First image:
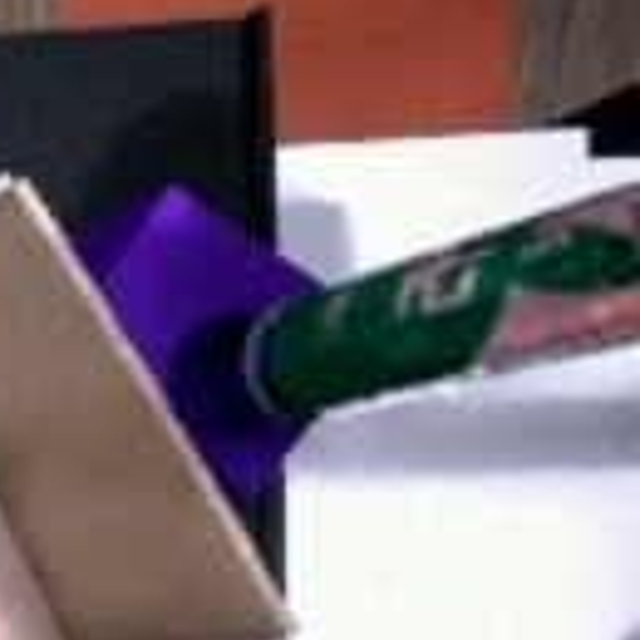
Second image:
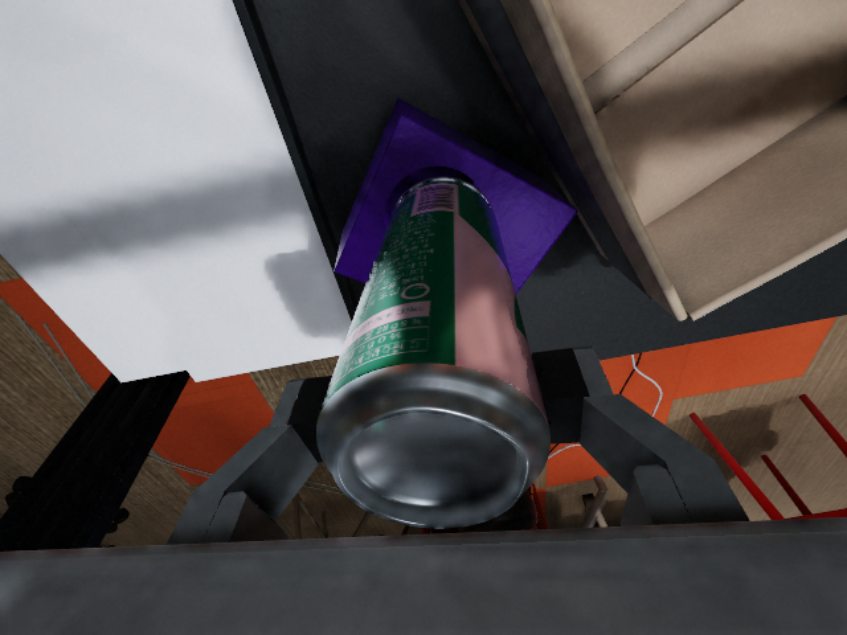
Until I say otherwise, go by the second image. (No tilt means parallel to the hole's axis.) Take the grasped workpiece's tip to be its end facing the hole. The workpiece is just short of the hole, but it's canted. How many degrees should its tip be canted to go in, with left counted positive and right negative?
+7.3°
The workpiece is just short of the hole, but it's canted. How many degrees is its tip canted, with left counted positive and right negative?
-7.3°
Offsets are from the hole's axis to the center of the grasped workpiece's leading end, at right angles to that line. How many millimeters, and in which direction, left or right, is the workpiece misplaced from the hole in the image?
2.0 mm, right
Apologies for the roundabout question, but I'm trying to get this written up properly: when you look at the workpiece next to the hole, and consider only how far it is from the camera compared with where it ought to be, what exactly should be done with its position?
Move it farther from the camera
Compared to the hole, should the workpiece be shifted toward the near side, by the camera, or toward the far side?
Toward the far side, 3.2 mm.
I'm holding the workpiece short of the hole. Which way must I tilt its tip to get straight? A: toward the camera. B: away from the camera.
A
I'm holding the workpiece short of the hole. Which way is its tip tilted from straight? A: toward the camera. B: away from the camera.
B
